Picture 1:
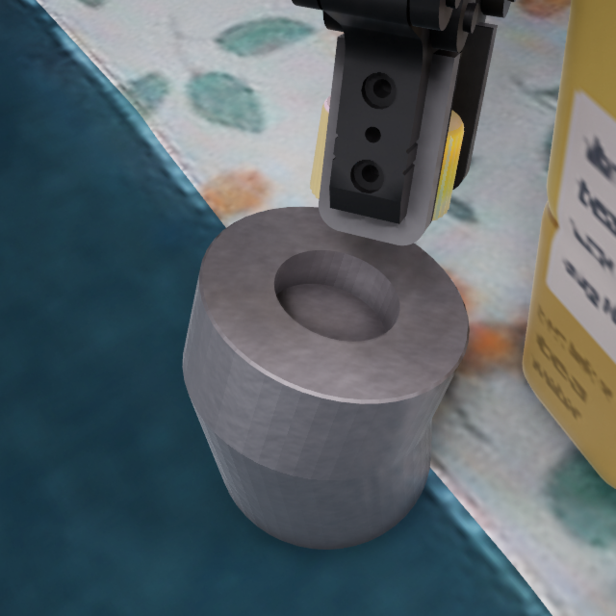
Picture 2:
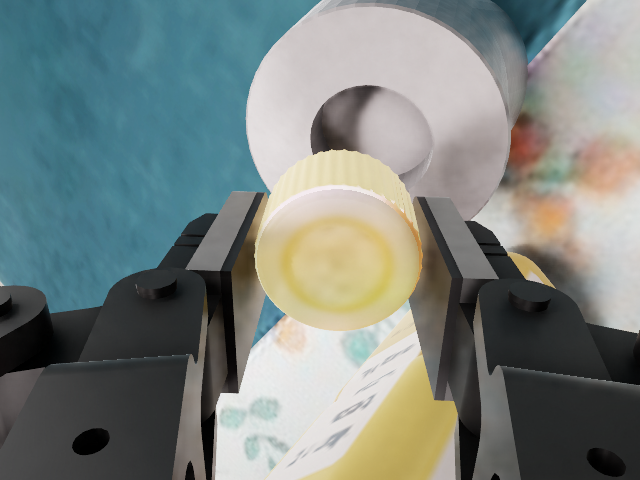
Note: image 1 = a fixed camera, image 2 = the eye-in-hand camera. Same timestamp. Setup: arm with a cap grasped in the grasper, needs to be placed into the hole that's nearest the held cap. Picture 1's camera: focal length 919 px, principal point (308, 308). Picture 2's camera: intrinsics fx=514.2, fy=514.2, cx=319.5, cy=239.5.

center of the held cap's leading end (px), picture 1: (379, 195)
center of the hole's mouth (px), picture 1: (337, 293)
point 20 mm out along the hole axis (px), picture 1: (359, 231)
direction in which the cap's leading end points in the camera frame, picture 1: [-0.13, 0.86, 0.49]
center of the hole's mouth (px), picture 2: (369, 145)
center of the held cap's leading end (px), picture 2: (339, 220)
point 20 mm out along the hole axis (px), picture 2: (353, 185)
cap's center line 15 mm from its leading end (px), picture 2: (337, 254)
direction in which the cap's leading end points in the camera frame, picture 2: [0.06, -0.45, 0.89]
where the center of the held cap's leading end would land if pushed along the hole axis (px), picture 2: (367, 151)
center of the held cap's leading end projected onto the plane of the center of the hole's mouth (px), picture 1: (342, 297)
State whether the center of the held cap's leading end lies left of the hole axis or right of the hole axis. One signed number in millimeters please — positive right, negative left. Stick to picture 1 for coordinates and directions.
1.5
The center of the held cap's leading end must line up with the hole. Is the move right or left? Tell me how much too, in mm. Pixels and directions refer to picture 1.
left, 1.5 mm
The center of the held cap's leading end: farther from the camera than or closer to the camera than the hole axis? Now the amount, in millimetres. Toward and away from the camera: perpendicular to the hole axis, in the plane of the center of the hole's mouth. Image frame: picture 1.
closer, 0.9 mm
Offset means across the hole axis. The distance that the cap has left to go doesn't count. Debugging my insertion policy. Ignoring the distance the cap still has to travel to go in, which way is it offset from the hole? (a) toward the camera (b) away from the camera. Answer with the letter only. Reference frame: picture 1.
a
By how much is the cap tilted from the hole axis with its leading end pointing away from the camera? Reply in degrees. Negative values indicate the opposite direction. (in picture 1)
-13
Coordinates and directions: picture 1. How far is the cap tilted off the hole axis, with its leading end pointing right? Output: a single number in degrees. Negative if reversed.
9
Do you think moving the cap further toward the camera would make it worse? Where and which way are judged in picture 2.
No
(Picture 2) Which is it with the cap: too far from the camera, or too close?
Too far from the camera, 1.8 mm.
